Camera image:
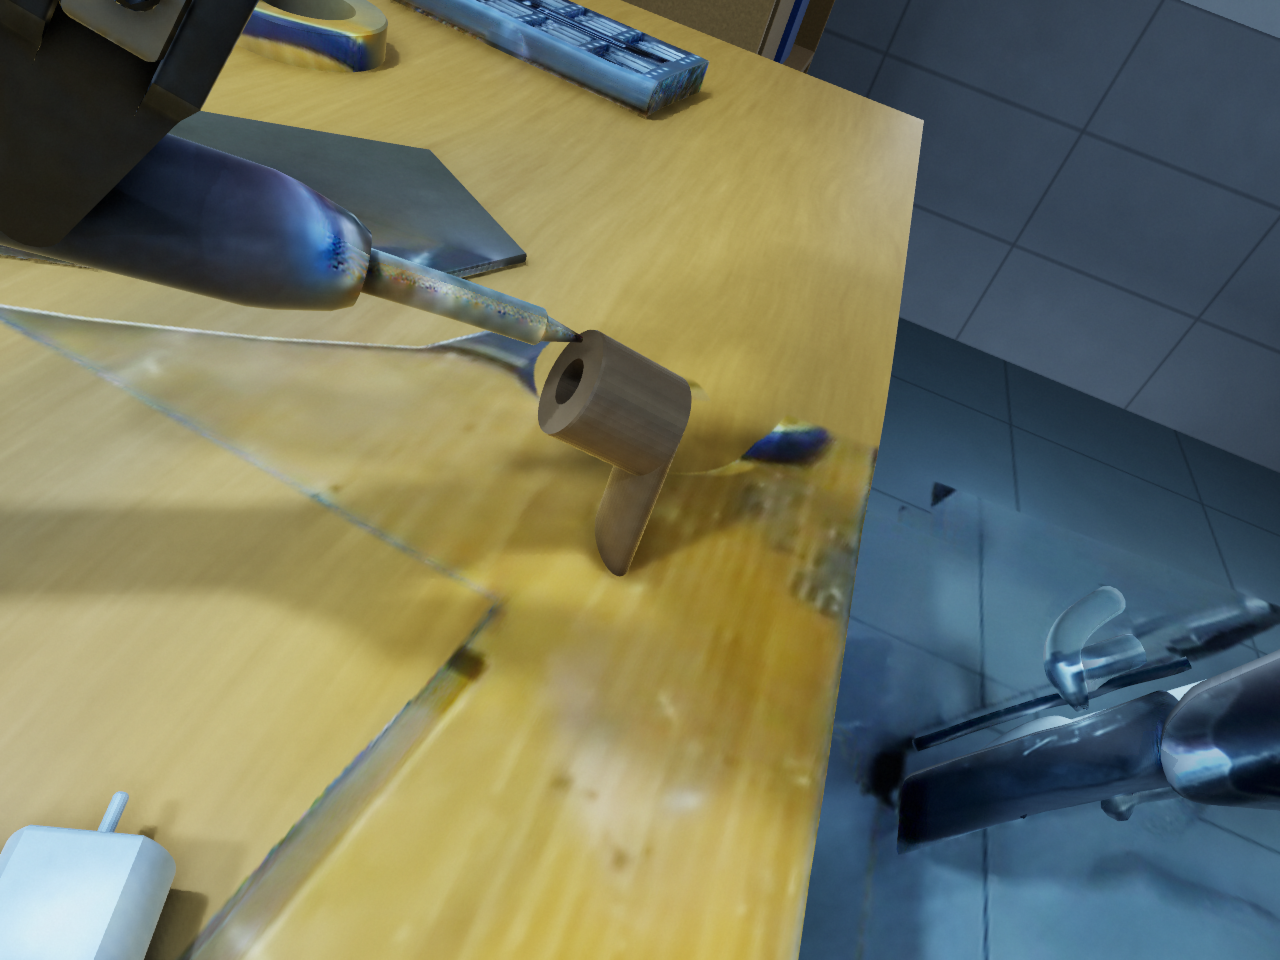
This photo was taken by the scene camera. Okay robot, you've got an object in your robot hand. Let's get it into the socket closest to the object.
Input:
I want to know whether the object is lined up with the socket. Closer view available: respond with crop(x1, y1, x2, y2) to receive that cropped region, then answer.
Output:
crop(400, 200, 660, 460)
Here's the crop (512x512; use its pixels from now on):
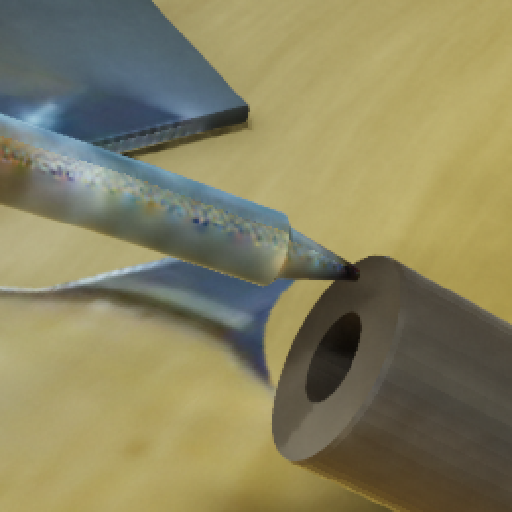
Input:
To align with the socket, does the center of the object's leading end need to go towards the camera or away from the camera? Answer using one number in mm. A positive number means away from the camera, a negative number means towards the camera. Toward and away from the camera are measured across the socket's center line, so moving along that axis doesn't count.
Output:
+2
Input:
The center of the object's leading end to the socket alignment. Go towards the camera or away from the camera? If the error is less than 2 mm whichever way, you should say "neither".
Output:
Away
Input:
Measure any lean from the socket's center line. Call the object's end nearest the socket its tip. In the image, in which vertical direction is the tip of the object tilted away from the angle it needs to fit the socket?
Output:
Up
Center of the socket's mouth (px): [333, 357]
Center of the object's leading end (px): [360, 275]
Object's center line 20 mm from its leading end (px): [157, 218]
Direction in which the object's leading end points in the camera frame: [0.85, 0.17, 0.50]
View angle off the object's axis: 66 degrees
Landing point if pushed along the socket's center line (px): [381, 286]
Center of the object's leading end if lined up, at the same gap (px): [312, 346]
